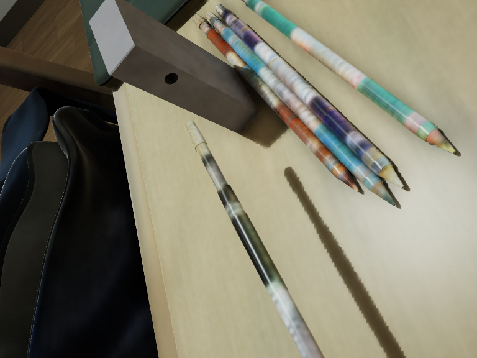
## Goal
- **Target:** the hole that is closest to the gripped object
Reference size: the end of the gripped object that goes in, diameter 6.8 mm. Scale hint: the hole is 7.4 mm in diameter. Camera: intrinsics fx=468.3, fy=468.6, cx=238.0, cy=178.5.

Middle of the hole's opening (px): (171, 78)
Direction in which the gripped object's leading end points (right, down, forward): [-0.43, -0.77, 0.47]
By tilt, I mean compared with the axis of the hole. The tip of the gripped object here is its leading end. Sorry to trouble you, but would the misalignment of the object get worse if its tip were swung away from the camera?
No
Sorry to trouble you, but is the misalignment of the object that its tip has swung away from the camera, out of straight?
No
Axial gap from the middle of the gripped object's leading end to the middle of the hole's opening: 27.1 mm
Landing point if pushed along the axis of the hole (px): (172, 88)
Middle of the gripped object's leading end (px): (189, 124)
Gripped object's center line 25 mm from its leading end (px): (209, 162)
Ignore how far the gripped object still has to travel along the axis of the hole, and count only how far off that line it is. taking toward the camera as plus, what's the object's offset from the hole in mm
-6.9 mm
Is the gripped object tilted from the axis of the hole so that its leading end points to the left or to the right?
Left
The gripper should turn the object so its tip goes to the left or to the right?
So the tip goes to the right.
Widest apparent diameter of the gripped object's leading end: 11 px
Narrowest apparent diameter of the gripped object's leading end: 7 px
